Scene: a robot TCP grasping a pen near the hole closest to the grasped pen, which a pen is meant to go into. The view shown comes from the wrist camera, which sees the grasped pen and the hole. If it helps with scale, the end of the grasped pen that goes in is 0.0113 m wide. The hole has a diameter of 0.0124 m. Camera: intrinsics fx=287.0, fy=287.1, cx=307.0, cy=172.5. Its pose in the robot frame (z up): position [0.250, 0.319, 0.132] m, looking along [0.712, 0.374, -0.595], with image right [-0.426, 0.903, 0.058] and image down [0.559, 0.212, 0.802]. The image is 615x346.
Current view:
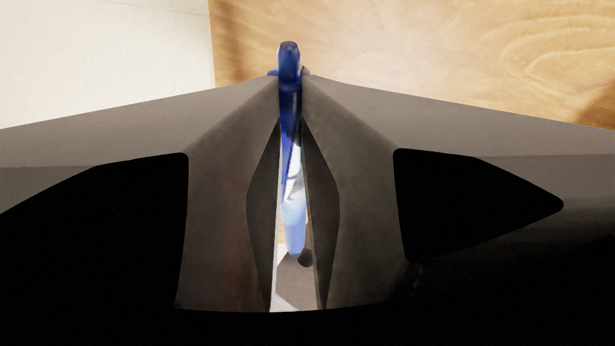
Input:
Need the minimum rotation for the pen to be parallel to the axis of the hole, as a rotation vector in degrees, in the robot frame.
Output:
[0, -1, -15]
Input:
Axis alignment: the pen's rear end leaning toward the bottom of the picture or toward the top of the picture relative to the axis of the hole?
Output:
down
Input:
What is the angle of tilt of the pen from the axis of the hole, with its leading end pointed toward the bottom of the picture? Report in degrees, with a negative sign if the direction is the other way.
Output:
-2
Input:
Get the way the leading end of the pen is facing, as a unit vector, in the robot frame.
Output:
[0.91, 0.41, -0.02]
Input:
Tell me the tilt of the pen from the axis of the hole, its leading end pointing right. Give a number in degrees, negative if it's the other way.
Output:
15
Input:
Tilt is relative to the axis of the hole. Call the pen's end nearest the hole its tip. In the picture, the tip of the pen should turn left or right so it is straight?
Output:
left
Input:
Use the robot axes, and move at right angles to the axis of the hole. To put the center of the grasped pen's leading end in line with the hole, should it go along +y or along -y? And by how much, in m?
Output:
+y, 0.0072 m
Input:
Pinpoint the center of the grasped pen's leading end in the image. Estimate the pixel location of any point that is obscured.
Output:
(295, 256)
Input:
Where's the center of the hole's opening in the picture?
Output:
(306, 257)
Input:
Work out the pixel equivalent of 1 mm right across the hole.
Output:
1.5
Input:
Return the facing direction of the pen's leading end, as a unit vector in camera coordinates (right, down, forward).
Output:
[-0.02, 0.58, 0.81]
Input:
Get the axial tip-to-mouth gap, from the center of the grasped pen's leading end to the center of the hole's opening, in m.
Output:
0.0005 m
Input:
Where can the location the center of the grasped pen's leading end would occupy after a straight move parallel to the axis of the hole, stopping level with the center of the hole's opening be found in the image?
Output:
(295, 256)
